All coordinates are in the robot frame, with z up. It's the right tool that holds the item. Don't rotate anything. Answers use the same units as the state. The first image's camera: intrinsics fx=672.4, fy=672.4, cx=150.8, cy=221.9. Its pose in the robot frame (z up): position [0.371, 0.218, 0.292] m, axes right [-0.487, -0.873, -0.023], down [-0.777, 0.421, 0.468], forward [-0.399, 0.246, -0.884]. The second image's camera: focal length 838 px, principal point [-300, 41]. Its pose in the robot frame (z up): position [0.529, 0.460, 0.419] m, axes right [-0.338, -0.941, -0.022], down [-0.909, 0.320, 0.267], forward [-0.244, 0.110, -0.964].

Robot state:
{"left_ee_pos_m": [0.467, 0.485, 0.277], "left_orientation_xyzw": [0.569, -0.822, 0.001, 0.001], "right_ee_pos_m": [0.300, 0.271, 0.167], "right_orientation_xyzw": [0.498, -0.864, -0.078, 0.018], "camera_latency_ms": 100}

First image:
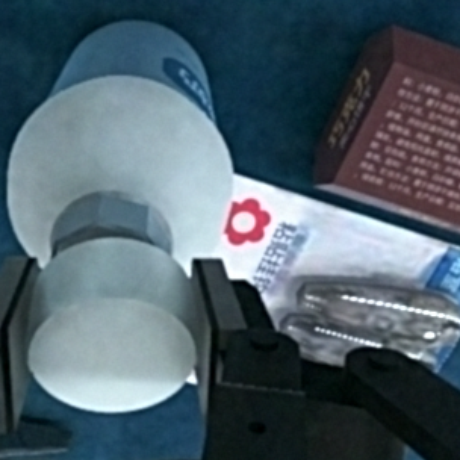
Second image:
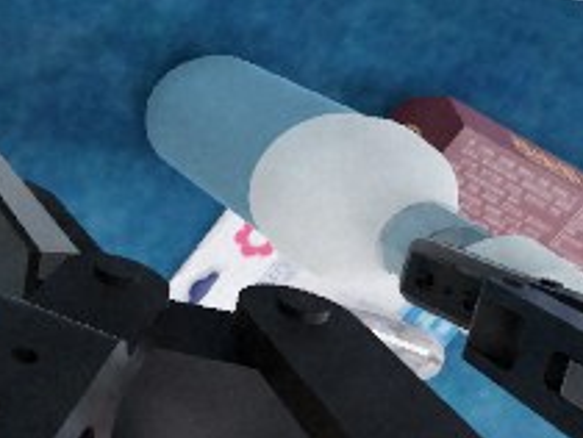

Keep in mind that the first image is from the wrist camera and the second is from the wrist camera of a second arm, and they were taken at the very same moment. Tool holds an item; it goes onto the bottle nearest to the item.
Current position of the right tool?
[0.300, 0.271, 0.167]

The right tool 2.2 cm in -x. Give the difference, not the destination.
[-0.022, 0.000, 0.000]

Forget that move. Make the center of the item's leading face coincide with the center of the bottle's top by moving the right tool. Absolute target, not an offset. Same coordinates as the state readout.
[0.301, 0.273, 0.157]
